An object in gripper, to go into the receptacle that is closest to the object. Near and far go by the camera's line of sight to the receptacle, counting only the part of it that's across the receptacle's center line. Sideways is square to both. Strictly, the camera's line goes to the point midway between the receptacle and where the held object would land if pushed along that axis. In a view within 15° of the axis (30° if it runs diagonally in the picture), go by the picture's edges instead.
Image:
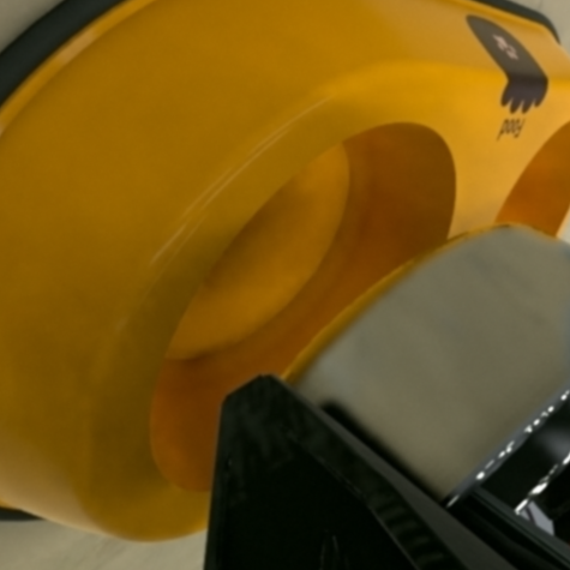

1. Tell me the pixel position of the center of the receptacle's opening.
[338, 305]
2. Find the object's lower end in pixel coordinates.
[399, 354]
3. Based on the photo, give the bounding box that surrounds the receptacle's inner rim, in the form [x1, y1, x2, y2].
[150, 122, 456, 489]
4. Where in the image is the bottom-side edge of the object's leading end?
[260, 482]
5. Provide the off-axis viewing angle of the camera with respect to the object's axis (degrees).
72
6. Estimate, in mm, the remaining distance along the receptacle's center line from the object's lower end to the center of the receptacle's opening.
29 mm
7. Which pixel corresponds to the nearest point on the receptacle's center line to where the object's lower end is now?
[409, 362]
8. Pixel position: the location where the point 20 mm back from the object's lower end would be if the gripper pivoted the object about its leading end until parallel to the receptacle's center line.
[458, 401]
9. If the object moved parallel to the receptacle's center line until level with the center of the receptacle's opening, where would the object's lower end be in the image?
[325, 295]
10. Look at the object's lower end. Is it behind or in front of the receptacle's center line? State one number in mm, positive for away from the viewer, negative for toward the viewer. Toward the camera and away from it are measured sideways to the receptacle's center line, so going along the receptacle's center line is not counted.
-11
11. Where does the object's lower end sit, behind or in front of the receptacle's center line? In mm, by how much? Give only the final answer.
11 mm in front
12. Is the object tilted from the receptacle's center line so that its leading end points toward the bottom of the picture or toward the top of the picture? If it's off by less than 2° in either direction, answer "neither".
up
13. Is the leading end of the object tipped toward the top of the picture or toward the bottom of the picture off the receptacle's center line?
up
